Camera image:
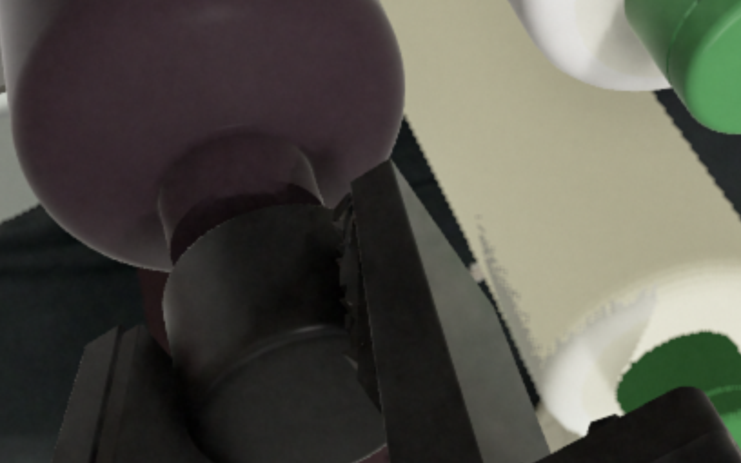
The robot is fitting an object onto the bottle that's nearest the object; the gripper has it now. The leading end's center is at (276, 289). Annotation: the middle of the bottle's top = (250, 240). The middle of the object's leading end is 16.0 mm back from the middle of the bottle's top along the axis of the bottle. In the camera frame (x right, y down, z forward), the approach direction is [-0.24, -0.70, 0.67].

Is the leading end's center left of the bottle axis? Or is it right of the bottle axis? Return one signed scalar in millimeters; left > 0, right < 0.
-1.7
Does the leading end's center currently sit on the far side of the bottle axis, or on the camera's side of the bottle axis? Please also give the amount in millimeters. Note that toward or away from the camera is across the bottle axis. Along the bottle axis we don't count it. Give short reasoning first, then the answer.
Leading end at (276, 289), bottle at (250, 240)
Gap along the axis ≈ 16.0 mm
Pushed straight on, it lands at (254, 215)
Its miss has a component of 23.0 px towards the camera
Scale that way ≈ 4.39 px/mm
Offset = 23.0 / 4.39 = 5.2 mm
Final answer: Camera's side, 5.2 mm
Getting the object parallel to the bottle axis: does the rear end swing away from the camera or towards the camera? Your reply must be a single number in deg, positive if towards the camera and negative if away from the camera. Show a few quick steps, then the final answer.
Leading end at (276, 289)
20 mm back along its center line: (306, 392)
If it were straight, that would be at (308, 395)
The difference has a component of 3.3 px towards the camera
At about 4.3 px/mm, that's 3.3 / 4.3 = 0.8 mm
Its rear end leans asin(0.8 / 20) = 2° that way, so its leading end points away from the camera
Final answer: -2
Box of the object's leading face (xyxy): [162, 202, 387, 366]
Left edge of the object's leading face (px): (166, 321)
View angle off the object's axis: 47°
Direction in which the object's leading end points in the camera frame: [-0.22, -0.68, 0.70]
